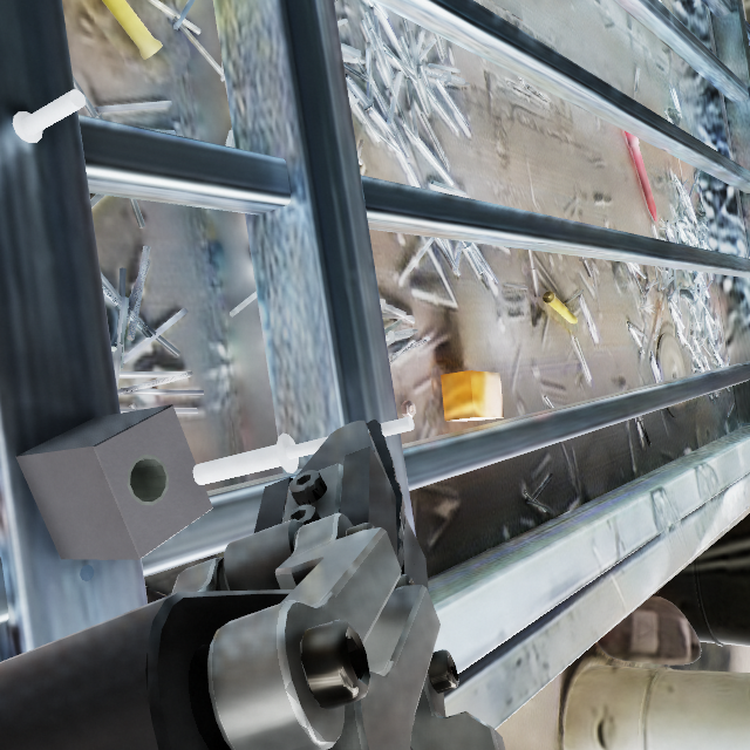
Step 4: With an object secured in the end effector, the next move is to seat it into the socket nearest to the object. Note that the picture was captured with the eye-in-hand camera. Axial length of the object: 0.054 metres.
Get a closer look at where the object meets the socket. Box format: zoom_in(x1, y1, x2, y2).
zoom_in(50, 350, 350, 650)
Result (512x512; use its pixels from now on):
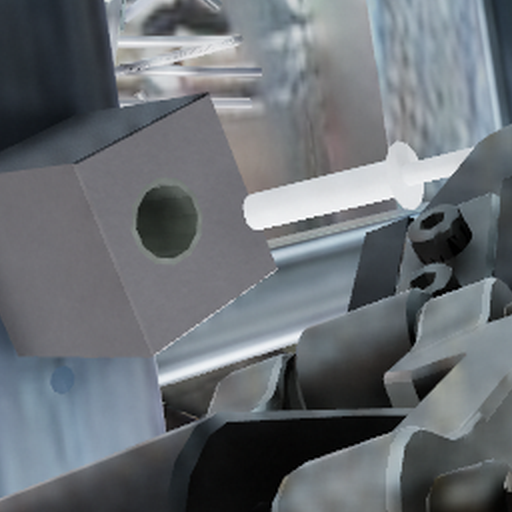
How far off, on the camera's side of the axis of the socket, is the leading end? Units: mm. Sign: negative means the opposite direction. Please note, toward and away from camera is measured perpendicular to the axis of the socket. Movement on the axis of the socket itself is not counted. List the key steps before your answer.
Leading end at (254, 212), socket at (167, 220)
Gap along the axis ≈ 24.2 mm
Pushed straight in, it lands at (143, 221)
Its miss has a component of 24.0 px closer to the camera
Scale that way ≈ 5.66 px/mm
Offset = 24.0 / 5.66 = 4.2 mm
So: 4.2
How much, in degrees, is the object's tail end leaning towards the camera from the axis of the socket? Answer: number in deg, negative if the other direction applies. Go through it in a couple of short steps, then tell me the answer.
If it were straight, the object would be seen about 41° from end-on
It's seen about 54° from end-on
Its tail end leans 54 - 41 = 13° farther from the camera, so its leading end points closer to the camera
So: -13
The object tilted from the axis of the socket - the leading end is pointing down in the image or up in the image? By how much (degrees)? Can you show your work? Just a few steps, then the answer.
Leading end at (254, 212)
30 mm back along its center line: (444, 165)
If it were straight, that would be at (418, 197)
The difference has a component of 30.3 px up in the image
At about 8.05 px/mm, that's 30.3 / 8.05 = 3.8 mm
Its tail end leans asin(3.8 / 30) = 7° that way, so its leading end points down in the image
So: Down, 7°
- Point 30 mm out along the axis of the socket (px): (307, 208)
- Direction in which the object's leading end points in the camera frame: [-0.89, 0.25, 0.39]
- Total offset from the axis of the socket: 4.2 mm
